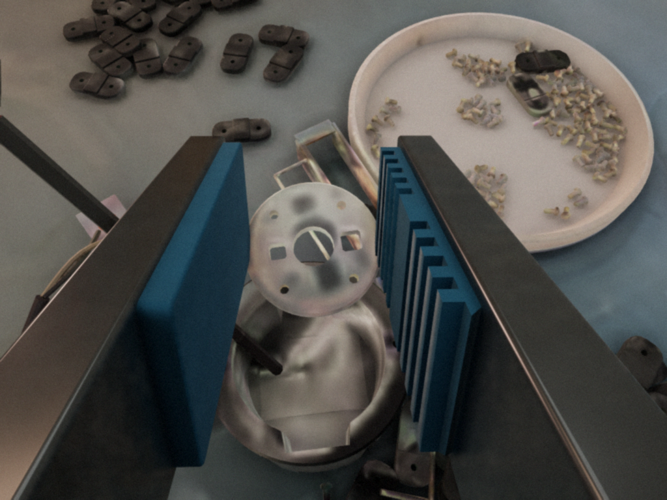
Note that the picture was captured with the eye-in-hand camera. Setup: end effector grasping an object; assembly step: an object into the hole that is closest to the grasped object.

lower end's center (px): (313, 249)
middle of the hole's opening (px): (308, 353)
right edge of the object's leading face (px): (379, 242)
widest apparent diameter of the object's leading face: 135 px
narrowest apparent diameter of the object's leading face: 130 px
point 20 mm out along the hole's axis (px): (304, 327)
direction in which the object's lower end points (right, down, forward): [-0.03, 0.24, 0.97]
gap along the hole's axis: 34.8 mm
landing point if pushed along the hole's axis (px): (318, 312)
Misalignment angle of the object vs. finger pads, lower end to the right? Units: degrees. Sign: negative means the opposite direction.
0
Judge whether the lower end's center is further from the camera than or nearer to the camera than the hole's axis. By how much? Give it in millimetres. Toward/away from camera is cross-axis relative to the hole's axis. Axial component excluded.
further, 10.2 mm
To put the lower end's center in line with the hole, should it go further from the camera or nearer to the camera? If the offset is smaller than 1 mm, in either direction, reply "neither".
nearer
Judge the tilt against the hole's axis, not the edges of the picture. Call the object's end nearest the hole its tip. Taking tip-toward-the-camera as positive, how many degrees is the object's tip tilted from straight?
-14 degrees
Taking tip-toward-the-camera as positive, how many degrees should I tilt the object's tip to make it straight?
14 degrees
